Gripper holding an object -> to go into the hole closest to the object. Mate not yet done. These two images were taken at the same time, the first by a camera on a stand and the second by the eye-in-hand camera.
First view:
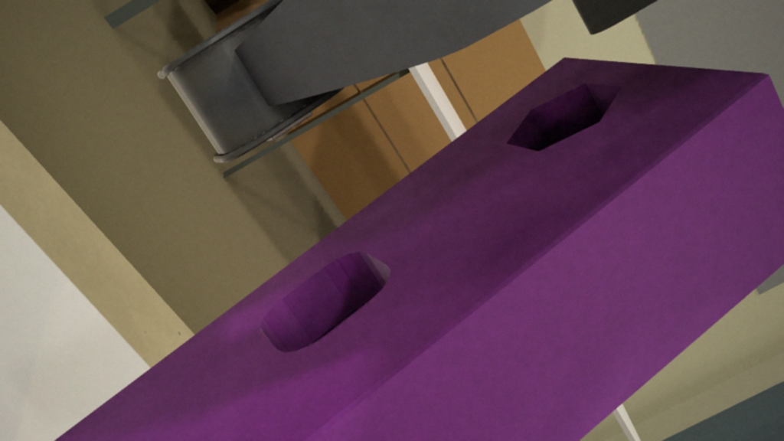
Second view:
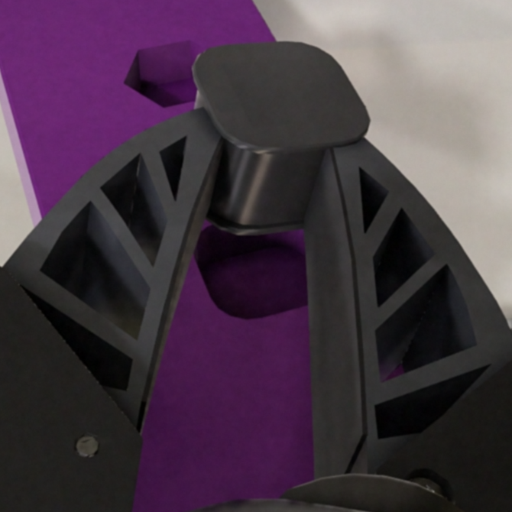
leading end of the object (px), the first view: (283,128)
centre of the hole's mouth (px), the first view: (323,299)
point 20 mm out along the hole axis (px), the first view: (271,222)
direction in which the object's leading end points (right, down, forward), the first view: [0.52, 0.83, 0.21]
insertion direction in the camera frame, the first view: [0.49, 0.78, 0.37]
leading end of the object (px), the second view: (258,181)
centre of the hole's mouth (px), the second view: (265,261)
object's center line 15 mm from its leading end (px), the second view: (274,118)
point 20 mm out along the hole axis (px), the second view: (267,193)
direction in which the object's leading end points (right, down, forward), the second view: [-0.20, 0.73, 0.65]
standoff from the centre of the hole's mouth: 35.6 mm
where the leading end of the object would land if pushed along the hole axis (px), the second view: (255,308)
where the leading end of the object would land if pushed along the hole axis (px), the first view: (377,273)
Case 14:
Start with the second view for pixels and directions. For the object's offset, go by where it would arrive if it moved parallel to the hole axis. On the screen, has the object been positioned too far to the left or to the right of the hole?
It has been positioned too far to the left.
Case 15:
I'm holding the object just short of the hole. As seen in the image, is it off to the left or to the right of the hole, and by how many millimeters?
To the left, 1.8 mm
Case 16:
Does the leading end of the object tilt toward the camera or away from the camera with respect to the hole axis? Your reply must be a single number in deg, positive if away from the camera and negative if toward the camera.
-1
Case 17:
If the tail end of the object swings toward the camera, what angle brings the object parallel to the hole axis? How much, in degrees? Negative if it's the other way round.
1
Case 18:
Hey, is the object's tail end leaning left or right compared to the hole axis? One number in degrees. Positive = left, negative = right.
-10
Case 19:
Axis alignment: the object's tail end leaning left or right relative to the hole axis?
right
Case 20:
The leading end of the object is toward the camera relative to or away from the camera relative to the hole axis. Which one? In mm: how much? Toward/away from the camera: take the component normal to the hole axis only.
toward, 12.6 mm
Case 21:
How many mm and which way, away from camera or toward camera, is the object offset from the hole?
12.6 mm toward the camera.
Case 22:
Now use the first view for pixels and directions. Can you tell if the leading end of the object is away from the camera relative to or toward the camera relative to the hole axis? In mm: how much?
toward, 4.3 mm
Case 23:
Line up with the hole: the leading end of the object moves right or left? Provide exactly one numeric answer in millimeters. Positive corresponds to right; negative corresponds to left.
-12.0
